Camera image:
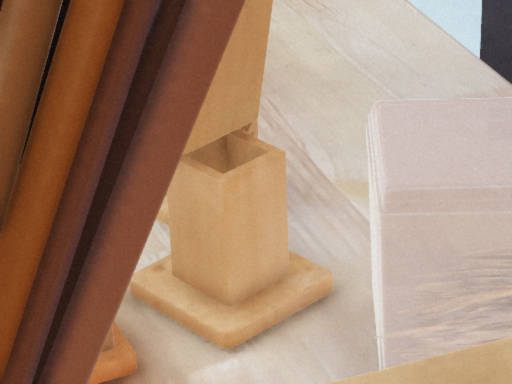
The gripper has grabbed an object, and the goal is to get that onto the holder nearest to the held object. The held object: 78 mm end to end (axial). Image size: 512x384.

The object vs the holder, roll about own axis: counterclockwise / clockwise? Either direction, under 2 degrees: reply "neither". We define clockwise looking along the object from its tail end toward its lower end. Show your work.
Across its lower end, its midline runs from [133, 94] to [223, 136]
Matched to the holder, that would run from [139, 92] to [217, 139]
So it's rolled about 9° counterclockwise
=> Counterclockwise

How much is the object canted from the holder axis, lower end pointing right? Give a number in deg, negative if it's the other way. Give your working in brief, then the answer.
Lower end at [177, 115]
10 mm back along its center line: [180, 90]
If it were straight, that would be at [176, 90]
The difference has a component of 4.1 px right
At about 2.82 px/mm, that's 4.1 / 2.82 = 1.5 mm
Its tail end leans asin(1.5 / 10) = 9° that way, so its lower end points left
=> -9

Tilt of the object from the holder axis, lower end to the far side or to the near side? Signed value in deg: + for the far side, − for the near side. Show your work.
Lower end at [177, 115]
10 mm back along its center line: [180, 90]
If it were straight, that would be at [176, 90]
The difference has a component of 0.0 px to the far side
At about 1.24 px/mm, that's 0.0 / 1.24 = 0.0 mm
Its tail end leans asin(0.0 / 10) = 0° that way
=> 0

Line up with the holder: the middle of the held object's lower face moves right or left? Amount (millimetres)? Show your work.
Lower end at [177, 115], holder at [224, 151]
Gap along the axis ≈ 8.2 mm
Pushed straight on, it lands at [178, 135]
Its miss has a component of 45.0 px left
Scale that way ≈ 2.81 px/mm
Offset = 45.0 / 2.81 = 16.0 mm
=> Right, 16.0 mm

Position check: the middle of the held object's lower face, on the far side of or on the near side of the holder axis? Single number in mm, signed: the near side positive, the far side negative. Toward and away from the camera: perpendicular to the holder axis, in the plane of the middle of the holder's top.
-14.2

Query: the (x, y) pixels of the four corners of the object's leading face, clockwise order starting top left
[93, 111], [170, 78], [260, 118], [185, 155]

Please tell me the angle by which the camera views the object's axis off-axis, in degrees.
63 degrees

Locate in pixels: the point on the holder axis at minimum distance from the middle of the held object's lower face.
[223, 131]
